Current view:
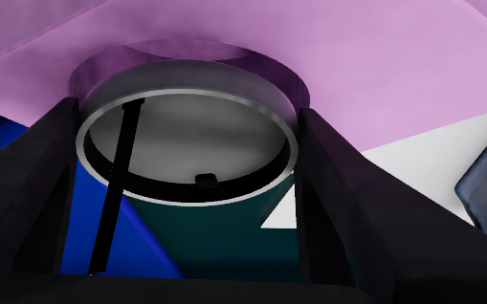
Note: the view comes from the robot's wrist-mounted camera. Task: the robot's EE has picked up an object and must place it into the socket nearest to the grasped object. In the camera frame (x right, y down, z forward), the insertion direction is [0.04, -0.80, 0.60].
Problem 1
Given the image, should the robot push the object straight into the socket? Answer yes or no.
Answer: No. Tilt the object's tail end 7° away from the camera, pivoting on its leading end. Then slide it straight in.
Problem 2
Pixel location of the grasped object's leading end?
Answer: x=188, y=116
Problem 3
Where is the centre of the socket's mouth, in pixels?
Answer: x=188, y=100
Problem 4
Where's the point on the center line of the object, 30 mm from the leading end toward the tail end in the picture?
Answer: x=182, y=247
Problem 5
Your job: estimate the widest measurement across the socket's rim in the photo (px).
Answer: 244 px
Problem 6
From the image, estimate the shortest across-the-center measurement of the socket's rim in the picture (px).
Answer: 110 px
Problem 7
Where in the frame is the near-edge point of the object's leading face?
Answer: x=192, y=53
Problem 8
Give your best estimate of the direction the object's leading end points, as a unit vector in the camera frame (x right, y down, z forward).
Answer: [0.02, -0.71, 0.70]
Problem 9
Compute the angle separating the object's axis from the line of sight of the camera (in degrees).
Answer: 57°
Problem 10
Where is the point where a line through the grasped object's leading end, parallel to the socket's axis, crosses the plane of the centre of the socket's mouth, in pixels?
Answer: x=189, y=100
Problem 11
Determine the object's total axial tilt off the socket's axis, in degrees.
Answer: 8°
